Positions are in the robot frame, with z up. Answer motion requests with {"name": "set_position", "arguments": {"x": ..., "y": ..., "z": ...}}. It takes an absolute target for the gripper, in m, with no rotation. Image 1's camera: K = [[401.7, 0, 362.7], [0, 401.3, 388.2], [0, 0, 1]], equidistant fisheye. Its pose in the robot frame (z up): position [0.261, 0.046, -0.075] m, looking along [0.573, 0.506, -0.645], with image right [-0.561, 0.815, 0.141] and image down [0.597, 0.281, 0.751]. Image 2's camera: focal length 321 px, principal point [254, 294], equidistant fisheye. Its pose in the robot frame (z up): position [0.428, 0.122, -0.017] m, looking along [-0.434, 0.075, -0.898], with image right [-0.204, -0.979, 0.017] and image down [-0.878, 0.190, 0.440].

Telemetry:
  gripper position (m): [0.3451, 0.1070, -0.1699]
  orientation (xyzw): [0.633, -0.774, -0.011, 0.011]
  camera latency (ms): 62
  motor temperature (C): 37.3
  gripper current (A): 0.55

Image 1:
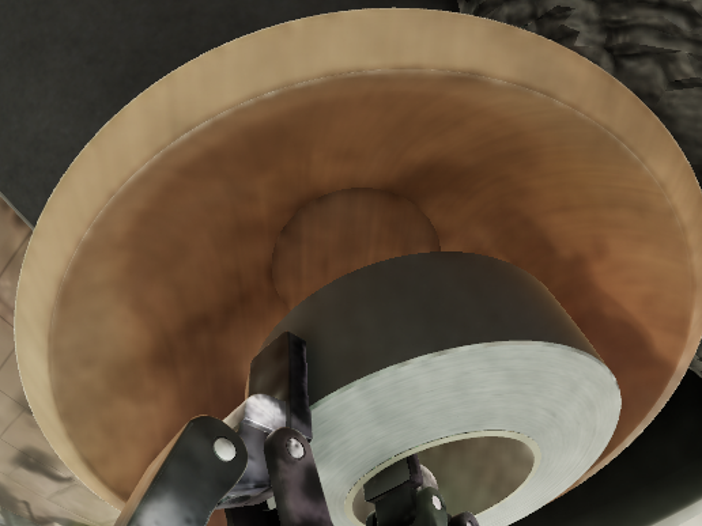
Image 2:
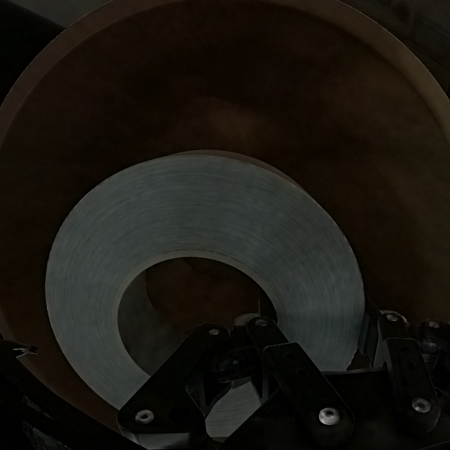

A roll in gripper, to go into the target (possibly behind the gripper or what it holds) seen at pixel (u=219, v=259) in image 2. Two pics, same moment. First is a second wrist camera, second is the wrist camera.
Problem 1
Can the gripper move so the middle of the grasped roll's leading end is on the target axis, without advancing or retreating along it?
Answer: {"name": "set_position", "arguments": {"x": 0.3539, "y": 0.0986, "z": -0.1699}}
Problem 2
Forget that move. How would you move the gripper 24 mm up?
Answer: {"name": "set_position", "arguments": {"x": 0.3451, "y": 0.1070, "z": -0.1459}}
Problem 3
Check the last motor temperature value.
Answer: 37.3 C
